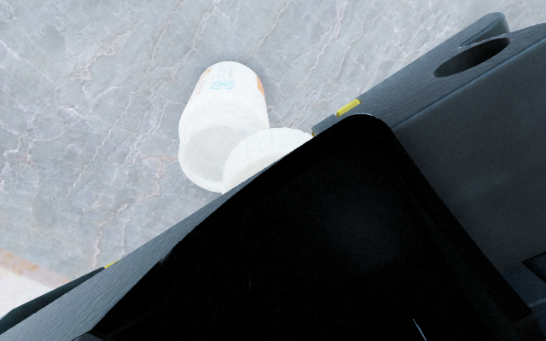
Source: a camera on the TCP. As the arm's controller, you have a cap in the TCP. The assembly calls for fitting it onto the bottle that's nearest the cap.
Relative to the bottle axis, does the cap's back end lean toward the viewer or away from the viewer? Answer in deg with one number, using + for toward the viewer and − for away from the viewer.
0

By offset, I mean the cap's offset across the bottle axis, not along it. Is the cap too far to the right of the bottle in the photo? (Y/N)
Y

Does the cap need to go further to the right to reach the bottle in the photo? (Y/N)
N

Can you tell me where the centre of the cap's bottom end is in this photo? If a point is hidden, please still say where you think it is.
(277, 175)

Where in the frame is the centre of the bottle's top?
(221, 160)

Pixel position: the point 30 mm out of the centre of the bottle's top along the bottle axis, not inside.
(216, 211)

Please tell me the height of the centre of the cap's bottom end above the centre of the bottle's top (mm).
13

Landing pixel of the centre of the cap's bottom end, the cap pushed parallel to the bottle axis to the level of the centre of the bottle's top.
(274, 158)

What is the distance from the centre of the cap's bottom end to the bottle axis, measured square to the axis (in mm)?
22
